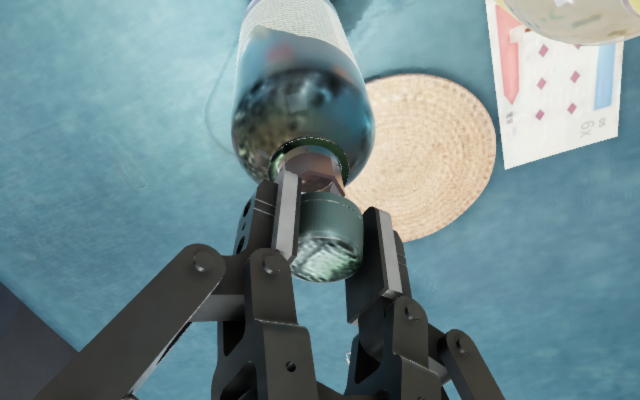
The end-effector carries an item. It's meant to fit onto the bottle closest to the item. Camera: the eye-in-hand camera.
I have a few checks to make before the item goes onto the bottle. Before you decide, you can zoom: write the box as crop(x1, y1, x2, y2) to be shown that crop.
crop(240, 140, 400, 300)
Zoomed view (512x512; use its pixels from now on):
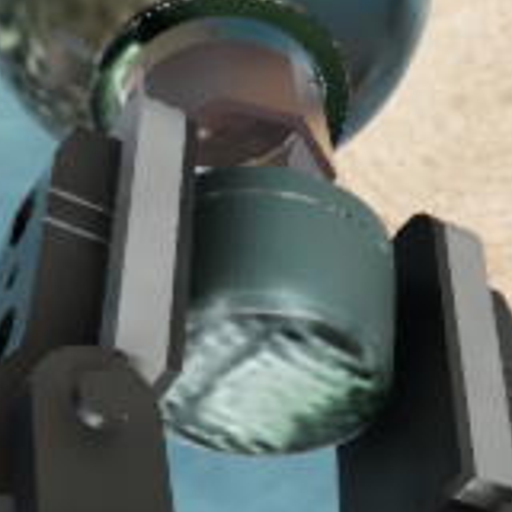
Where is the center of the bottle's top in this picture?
(231, 187)
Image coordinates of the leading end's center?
(262, 251)
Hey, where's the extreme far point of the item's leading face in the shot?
(276, 330)
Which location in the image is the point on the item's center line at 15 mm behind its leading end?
(253, 362)
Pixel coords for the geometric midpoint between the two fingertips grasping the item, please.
(268, 256)
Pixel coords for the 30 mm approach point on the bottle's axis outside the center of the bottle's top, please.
(253, 364)
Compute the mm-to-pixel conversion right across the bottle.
8.8
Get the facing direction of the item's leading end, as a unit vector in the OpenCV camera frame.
[0.06, -0.75, 0.66]
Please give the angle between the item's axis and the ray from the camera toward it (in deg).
51 deg
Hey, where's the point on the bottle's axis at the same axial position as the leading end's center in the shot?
(236, 227)
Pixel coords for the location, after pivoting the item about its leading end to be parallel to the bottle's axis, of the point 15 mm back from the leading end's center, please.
(274, 340)
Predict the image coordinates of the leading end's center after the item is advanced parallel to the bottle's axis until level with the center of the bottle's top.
(256, 211)
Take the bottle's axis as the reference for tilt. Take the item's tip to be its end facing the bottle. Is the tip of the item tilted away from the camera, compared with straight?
No
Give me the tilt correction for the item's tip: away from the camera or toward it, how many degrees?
Away from the camera, 12°
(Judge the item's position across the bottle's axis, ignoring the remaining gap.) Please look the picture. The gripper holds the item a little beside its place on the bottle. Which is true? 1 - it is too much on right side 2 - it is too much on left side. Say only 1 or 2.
1
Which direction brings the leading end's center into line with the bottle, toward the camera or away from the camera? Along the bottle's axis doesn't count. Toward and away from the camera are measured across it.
Toward
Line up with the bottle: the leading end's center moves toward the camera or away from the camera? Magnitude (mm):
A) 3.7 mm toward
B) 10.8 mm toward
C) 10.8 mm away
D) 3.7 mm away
A
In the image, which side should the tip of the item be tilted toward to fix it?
Left
